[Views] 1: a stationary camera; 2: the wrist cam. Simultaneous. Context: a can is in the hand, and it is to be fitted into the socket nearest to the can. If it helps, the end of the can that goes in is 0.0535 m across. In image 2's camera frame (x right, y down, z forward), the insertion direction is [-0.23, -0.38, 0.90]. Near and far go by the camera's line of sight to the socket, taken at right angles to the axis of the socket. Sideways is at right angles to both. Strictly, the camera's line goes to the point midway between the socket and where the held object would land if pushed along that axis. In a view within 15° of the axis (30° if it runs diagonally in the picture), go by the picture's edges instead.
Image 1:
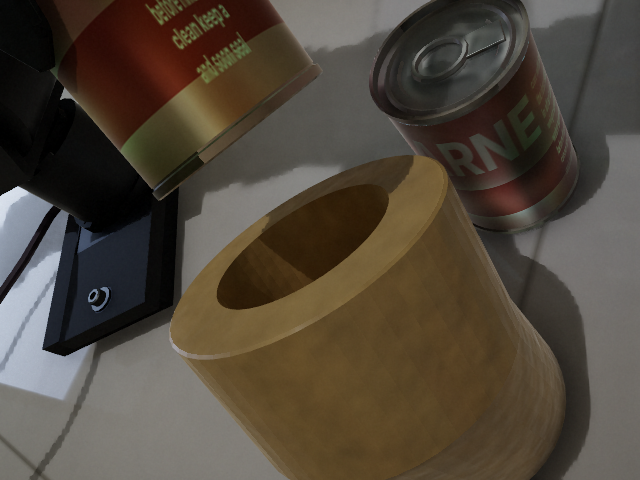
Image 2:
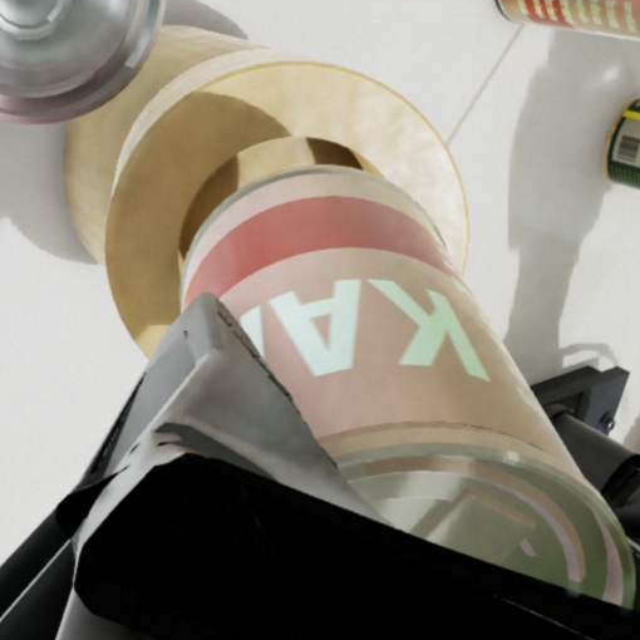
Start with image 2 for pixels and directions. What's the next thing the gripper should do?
Swing the can's rear end 8 degrees right and 3 degrees to the near side, pivoting on its leading end. Shift the can 2 mm to the far side. Then slide it straight in.
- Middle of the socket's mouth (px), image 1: (299, 241)
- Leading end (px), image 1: (241, 136)
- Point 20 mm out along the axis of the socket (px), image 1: (261, 182)
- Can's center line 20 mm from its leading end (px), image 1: (191, 72)
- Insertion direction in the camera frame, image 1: [0.50, 0.78, 0.36]
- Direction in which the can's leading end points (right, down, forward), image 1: [0.60, 0.76, 0.24]
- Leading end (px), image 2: (317, 294)
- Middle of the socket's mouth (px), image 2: (297, 255)
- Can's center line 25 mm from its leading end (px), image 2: (333, 362)
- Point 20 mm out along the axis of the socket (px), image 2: (313, 282)
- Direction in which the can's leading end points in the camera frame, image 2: [-0.13, -0.49, 0.86]
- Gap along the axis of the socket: 33 mm
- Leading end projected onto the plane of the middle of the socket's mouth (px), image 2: (290, 247)
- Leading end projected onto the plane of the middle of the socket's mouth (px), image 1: (306, 235)
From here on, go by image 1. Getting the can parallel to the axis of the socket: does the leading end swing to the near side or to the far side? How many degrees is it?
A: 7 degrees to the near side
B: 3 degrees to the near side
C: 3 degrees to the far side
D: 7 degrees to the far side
D
